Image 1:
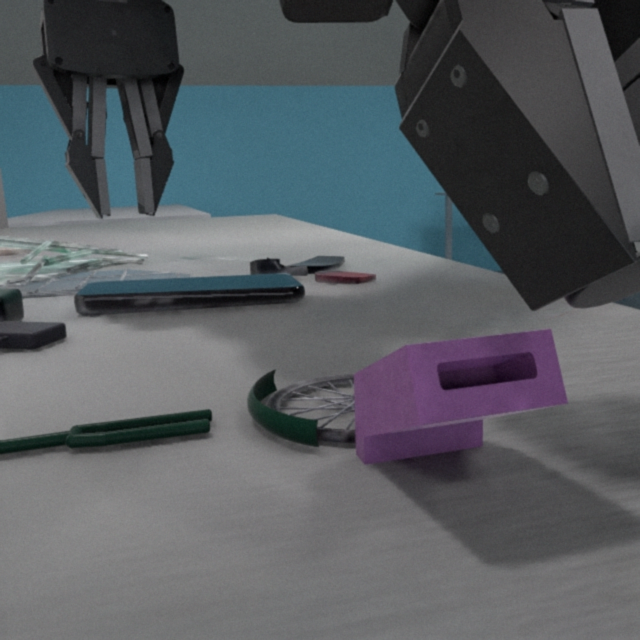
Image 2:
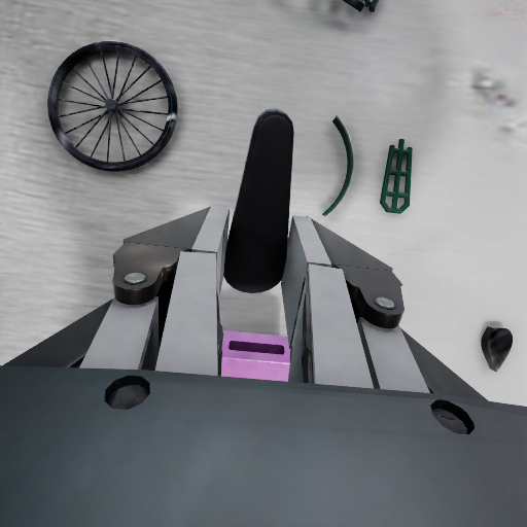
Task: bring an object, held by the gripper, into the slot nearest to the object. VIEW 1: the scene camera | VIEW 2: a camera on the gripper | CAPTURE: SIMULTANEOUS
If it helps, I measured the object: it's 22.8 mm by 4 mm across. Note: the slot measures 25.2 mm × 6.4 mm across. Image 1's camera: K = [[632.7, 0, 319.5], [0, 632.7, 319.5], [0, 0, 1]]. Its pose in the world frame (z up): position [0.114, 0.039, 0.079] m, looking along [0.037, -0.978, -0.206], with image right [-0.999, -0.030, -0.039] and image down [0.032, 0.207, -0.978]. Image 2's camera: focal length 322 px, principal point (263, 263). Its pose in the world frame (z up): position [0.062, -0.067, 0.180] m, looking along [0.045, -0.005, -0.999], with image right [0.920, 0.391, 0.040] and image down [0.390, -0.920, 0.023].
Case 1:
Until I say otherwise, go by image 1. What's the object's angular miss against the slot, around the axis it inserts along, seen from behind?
6.2 degrees counterclockwise
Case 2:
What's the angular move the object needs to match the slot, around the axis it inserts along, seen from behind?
6.2 degrees clockwise
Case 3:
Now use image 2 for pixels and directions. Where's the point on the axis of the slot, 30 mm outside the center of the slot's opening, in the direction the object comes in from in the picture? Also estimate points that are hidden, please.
(264, 290)
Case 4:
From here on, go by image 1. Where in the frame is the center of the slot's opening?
(488, 370)
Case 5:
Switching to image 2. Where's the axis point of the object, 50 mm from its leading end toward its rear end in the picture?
(267, 164)
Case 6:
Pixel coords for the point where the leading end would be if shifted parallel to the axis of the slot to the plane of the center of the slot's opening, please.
(243, 358)
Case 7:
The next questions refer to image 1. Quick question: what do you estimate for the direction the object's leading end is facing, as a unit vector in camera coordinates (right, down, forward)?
[-0.18, 0.43, 0.88]
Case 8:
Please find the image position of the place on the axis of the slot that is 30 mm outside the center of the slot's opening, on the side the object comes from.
(564, 345)
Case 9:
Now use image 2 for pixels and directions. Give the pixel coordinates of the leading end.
(251, 291)
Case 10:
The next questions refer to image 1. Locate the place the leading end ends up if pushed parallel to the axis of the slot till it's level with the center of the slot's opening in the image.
(502, 336)
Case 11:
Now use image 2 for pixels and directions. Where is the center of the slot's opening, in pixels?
(256, 347)
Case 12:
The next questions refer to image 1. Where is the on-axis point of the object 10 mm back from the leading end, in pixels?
(623, 272)
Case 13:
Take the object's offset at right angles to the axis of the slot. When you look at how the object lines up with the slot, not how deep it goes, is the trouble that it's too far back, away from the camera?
Yes
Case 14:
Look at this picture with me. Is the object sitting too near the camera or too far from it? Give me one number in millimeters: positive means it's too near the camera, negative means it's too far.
-7 mm
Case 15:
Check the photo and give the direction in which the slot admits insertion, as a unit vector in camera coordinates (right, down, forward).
[-0.22, 0.24, 0.95]
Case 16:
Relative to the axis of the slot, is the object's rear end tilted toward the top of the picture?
yes
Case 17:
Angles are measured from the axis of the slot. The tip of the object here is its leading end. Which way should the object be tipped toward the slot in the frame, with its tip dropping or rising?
rising
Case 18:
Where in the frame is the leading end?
(591, 299)
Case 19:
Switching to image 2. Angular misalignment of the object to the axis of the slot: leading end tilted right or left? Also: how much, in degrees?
left, 1.2°
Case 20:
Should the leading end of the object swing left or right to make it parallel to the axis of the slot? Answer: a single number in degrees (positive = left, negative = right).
-1.2
